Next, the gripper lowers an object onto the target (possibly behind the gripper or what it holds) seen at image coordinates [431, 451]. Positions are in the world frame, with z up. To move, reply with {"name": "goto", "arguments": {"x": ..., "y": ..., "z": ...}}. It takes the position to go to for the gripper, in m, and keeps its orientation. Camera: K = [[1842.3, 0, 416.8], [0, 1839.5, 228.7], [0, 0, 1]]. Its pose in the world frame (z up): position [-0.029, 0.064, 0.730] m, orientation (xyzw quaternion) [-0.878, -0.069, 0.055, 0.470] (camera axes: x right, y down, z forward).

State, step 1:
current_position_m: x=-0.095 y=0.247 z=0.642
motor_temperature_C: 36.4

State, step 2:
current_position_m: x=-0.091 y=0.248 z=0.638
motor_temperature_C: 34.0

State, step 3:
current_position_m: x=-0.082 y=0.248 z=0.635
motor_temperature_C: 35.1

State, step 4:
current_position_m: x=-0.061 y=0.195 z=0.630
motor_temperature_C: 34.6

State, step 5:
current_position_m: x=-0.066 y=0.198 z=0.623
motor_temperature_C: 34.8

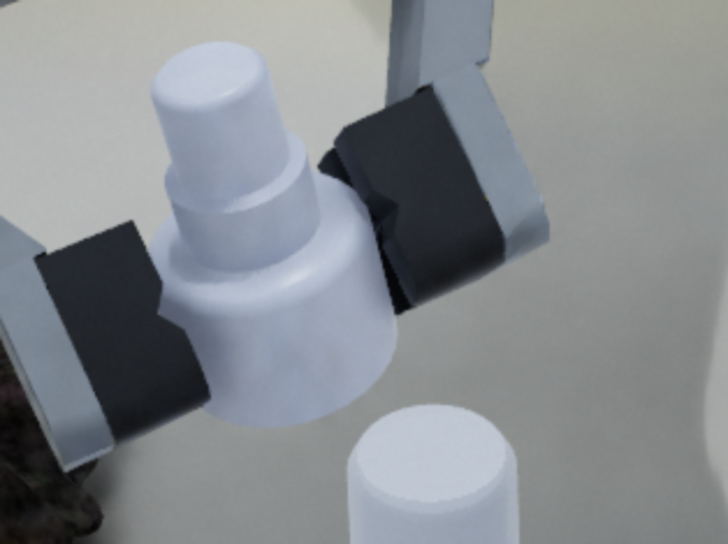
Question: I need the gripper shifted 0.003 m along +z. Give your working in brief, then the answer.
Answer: Now at x=-0.066 y=0.198 z=0.623
Move by x=0.000 y=0.000 z=0.003
x: -0.066 + 0.000 = -0.066
y: 0.198 + 0.000 = 0.198
z: 0.623 + 0.003 = 0.626
Answer: {"name": "goto", "arguments": {"x": -0.066, "y": 0.198, "z": 0.626}}
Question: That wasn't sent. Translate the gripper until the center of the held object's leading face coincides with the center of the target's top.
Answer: {"name": "goto", "arguments": {"x": -0.052, "y": 0.199, "z": 0.611}}
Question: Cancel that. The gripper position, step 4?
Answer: x=-0.061 y=0.195 z=0.630
